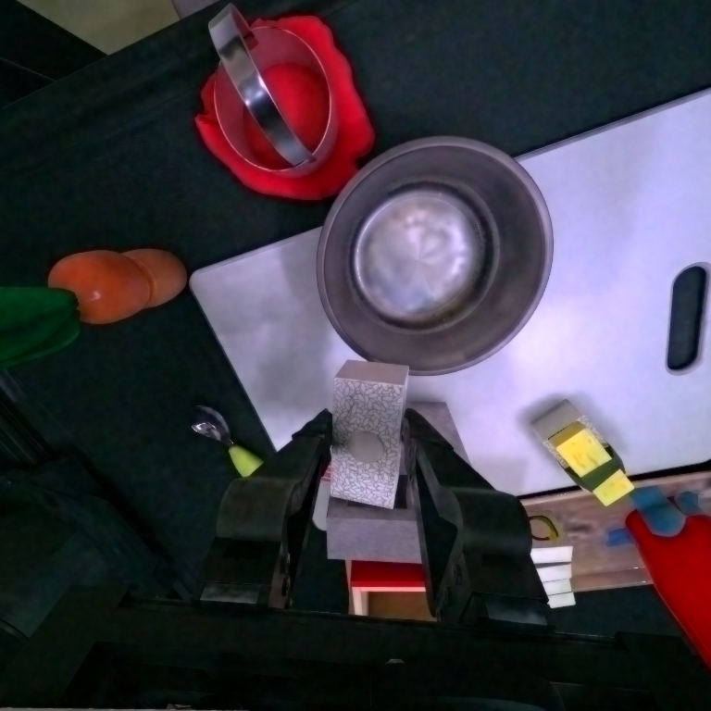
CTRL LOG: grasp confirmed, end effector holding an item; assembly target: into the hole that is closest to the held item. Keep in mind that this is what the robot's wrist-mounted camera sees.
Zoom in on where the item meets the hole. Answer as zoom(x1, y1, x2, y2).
zoom(260, 290, 510, 540)
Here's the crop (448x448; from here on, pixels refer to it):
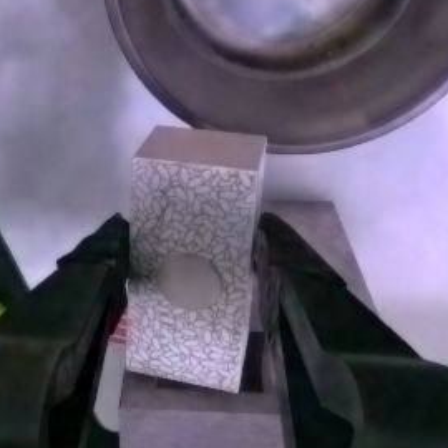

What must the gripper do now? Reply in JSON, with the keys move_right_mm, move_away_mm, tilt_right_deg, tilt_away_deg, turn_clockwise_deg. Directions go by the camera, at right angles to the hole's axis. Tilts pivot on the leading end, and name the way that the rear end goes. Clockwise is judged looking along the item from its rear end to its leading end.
{"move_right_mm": 7.5, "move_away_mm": 0.1, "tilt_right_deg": 0, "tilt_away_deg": -3, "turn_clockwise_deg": -12}

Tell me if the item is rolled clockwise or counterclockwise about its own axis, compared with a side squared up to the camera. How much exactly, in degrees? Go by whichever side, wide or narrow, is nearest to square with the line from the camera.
11° clockwise

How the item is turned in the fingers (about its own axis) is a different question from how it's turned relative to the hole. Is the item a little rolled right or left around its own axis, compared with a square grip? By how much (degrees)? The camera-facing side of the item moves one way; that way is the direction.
11° left

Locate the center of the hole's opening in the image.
(212, 358)

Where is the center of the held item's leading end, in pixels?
(188, 353)

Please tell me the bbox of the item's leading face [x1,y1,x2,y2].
[124, 319, 247, 394]

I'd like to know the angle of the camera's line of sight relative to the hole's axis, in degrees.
43

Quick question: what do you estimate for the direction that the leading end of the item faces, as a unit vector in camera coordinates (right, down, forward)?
[-0.02, 0.93, 0.37]

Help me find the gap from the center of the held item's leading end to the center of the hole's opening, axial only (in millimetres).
1.3

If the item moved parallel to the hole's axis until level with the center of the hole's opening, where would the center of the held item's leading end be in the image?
(188, 356)
